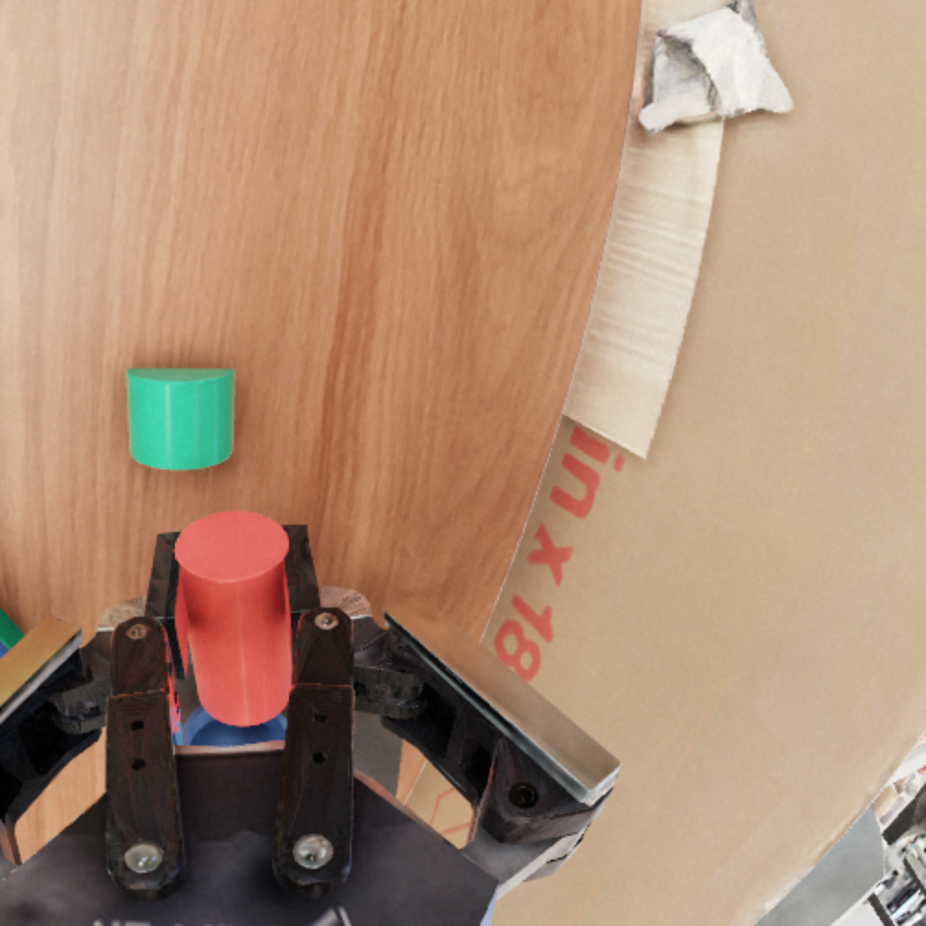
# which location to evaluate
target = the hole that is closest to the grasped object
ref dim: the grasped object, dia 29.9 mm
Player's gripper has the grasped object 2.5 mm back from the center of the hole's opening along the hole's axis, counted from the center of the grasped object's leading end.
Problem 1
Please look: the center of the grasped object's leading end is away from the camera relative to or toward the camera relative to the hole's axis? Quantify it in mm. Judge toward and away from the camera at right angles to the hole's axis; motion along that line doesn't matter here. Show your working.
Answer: Leading end at (244,690), hole at (237,742)
Gap along the axis ≈ 2.5 mm
Pushed straight in, it lands at (244,694)
Its miss has a component of 48.5 px away from the camera
Scale that way ≈ 2.69 px/mm
Offset = 48.5 / 2.69 = 18.0 mm
Final answer: Away, 18.0 mm
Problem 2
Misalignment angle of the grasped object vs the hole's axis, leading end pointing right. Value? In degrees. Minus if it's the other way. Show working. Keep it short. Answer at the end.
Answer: Leading end at (244,690)
50 mm back along its center line: (234,574)
If it were straight, that would be at (253,588)
The difference has a component of 20.6 px left
At about 3.76 px/mm, that's 20.6 / 3.76 = 5.5 mm
Its tail end leans asin(5.5 / 50) = 6° that way, so its leading end points right
Final answer: 6
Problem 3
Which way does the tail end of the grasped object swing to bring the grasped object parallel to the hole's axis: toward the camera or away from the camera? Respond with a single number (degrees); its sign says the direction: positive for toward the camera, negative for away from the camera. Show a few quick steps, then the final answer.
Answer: If it were straight, the grasped object would be seen about 32° from end-on
It's seen about 39° from end-on
Its tail end leans 39 - 32 = 7° away from the camera, so its leading end points toward the camera
Final answer: 7
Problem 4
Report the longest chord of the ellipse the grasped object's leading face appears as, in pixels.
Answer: 93 px
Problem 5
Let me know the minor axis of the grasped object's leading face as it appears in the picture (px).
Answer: 71 px
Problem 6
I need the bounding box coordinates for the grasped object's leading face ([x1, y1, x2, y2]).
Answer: [198, 655, 291, 727]
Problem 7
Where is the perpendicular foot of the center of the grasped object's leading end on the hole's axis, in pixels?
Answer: (237,738)
